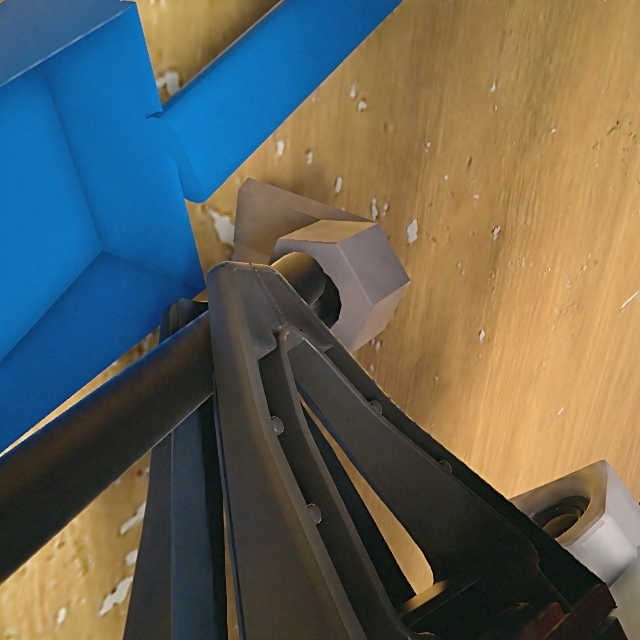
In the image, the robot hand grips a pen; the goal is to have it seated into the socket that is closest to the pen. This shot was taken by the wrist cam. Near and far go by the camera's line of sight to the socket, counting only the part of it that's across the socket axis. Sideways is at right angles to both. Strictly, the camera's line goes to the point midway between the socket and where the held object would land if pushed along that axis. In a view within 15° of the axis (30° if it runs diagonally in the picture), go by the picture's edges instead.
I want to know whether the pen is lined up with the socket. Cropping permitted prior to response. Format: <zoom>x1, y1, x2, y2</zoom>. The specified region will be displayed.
<zoom>180, 110, 420, 350</zoom>
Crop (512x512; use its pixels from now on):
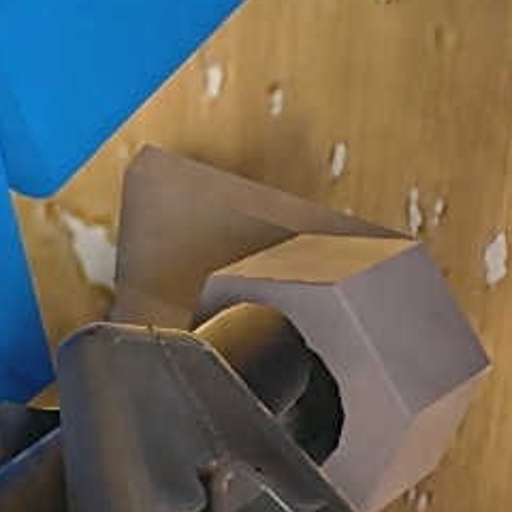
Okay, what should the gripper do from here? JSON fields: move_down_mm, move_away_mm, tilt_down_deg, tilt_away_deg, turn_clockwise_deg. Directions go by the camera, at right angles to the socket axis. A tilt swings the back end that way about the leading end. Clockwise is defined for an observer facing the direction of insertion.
{"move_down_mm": 5.0, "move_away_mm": 3.6, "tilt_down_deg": -6, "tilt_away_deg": 6, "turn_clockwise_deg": 0}
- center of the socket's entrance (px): x=278, y=404
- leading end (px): x=262, y=354
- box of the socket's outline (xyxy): [216, 332, 343, 473]
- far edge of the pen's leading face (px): x=219, y=378
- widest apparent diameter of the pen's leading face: 114 px
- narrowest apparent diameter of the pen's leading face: 97 px
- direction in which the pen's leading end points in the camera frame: [0.38, -0.37, 0.85]
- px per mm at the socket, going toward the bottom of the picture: 10.2
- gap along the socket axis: 3.3 mm
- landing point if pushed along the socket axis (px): x=280, y=344
